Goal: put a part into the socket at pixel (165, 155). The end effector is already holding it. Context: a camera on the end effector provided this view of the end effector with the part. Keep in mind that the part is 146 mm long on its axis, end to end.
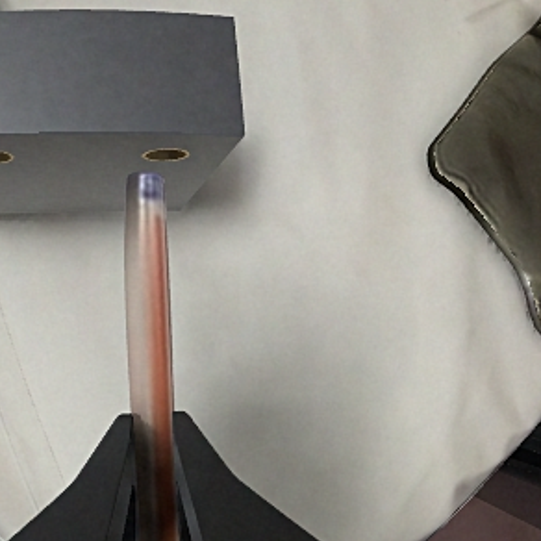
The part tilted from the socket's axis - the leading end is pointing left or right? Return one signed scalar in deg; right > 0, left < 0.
0

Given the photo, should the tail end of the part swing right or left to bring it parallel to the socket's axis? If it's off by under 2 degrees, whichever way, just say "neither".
neither

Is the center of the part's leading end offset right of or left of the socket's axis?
left

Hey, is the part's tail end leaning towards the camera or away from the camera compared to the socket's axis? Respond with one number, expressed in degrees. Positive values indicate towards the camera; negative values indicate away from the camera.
10

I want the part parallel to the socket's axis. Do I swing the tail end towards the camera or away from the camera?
away

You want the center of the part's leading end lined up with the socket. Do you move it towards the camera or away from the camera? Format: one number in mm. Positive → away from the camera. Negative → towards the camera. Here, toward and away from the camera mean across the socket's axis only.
17.1

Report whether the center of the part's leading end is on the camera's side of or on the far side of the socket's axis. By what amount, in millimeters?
17.1 mm to the camera's side
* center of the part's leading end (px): x=145, y=178
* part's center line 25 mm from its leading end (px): x=147, y=277
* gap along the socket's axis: 11.4 mm
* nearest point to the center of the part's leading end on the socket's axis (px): x=167, y=194
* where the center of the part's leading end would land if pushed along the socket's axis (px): x=143, y=134
